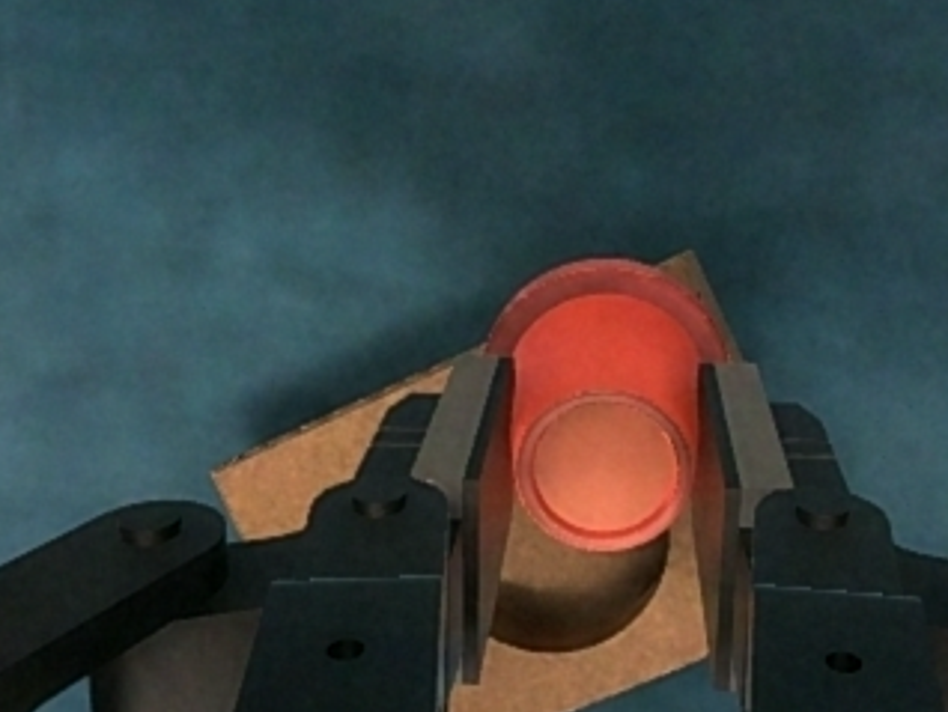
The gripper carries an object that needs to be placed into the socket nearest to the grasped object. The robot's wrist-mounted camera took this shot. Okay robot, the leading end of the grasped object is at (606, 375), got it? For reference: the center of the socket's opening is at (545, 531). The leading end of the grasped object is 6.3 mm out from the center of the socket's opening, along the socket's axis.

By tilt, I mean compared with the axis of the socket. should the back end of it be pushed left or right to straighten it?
left

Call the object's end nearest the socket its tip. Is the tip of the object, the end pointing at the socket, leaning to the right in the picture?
No

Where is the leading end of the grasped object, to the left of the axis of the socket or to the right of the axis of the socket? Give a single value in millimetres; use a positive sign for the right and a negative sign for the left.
9.8

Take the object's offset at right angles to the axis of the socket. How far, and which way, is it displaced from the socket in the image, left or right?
9.8 mm right

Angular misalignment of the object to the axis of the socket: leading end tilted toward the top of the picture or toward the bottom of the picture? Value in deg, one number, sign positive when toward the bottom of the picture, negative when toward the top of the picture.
-11

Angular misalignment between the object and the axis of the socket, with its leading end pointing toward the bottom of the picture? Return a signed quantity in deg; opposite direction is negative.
-11

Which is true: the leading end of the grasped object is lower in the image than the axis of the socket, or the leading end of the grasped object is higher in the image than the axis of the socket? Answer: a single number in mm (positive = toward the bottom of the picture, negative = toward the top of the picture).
-23.8

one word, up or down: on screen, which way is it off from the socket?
up

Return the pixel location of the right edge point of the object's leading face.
(728, 372)

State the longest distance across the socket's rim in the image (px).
251 px

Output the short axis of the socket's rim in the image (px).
239 px

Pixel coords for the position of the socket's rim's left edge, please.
(423, 526)

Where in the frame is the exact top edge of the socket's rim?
(544, 407)

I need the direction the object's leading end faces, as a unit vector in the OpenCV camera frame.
[-0.02, -0.25, 0.97]

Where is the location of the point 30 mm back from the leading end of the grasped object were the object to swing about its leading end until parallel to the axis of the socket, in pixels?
(566, 421)
